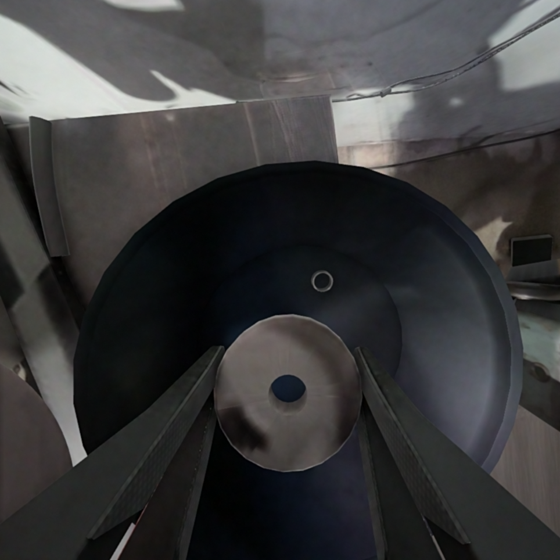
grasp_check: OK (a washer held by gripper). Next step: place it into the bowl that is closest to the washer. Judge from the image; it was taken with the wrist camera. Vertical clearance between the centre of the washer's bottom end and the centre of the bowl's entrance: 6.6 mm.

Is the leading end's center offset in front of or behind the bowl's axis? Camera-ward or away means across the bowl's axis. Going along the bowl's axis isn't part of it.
In front
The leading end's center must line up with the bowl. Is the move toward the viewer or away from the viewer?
Away
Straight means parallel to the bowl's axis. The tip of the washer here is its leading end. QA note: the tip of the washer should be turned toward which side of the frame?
Left
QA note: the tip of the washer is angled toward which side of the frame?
Right
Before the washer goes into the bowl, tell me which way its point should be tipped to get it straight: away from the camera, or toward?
Toward
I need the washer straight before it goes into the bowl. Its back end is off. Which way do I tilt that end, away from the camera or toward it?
Away from the camera.
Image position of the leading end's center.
(288, 383)
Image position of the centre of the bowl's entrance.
(312, 394)
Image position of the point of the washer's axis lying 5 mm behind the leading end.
(288, 389)
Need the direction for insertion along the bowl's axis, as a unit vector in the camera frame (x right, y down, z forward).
[-0.06, -0.11, 0.99]
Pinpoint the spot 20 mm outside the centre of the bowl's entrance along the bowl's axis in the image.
(319, 433)
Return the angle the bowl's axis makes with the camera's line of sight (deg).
37
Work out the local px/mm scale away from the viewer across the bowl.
2.2
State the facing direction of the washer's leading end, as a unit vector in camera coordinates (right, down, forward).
[0.00, 0.09, 1.00]
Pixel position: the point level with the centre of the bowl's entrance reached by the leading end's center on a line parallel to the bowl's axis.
(288, 374)
